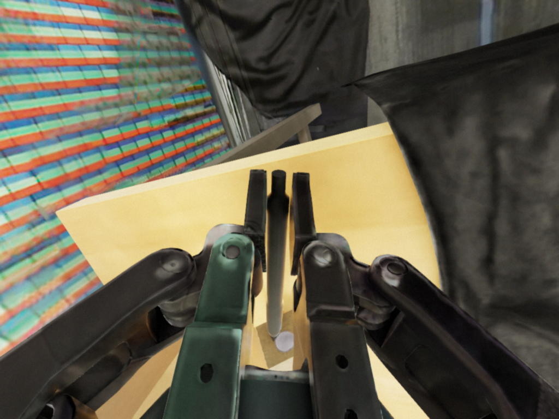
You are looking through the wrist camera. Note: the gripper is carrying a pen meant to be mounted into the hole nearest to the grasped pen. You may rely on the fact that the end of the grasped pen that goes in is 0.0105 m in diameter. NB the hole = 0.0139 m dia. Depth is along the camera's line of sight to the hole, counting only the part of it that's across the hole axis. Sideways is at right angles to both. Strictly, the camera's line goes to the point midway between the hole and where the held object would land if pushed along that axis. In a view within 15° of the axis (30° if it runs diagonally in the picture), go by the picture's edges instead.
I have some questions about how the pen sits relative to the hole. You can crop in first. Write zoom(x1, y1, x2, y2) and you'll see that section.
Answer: zoom(210, 310, 310, 410)
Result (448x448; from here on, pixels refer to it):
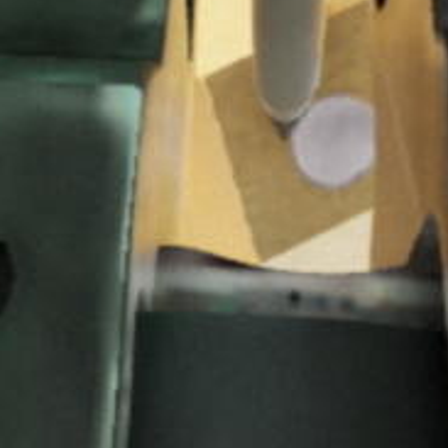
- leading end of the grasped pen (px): [285, 134]
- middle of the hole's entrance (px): [335, 139]
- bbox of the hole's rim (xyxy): [294, 97, 377, 184]
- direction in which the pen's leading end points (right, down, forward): [-0.03, 0.78, 0.62]
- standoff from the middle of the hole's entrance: 0.0031 m
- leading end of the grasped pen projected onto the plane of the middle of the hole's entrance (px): [290, 142]
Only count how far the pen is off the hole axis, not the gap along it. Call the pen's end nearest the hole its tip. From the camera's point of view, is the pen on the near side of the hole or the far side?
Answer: The far side.
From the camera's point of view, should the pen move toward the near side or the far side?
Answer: Toward the near side.
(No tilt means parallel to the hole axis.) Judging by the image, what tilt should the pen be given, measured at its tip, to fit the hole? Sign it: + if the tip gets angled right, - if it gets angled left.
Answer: 16°
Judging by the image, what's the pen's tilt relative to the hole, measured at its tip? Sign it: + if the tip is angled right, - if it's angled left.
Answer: -16°
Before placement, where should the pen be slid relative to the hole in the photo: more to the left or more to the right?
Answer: It should be slid more to the right.
